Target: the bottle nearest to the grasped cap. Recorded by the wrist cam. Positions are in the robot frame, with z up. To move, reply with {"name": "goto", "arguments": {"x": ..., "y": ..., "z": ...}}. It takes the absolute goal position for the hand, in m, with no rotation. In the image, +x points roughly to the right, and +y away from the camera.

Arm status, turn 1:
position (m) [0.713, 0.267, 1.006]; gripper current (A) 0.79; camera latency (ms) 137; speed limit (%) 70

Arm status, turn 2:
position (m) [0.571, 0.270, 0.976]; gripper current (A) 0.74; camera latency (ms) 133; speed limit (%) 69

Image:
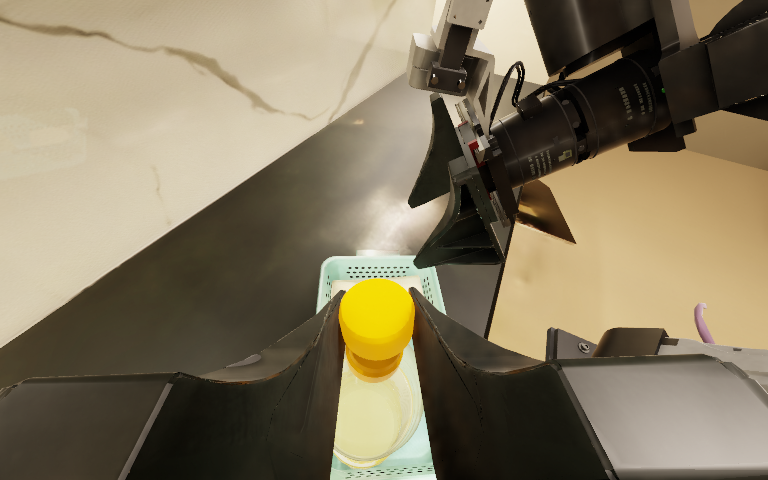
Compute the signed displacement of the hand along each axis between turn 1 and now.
[-0.142, 0.003, -0.030]

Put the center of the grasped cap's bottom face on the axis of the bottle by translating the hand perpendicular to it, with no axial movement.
{"name": "goto", "arguments": {"x": 0.571, "y": 0.270, "z": 0.976}}

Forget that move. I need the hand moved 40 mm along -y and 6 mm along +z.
{"name": "goto", "arguments": {"x": 0.571, "y": 0.230, "z": 0.982}}
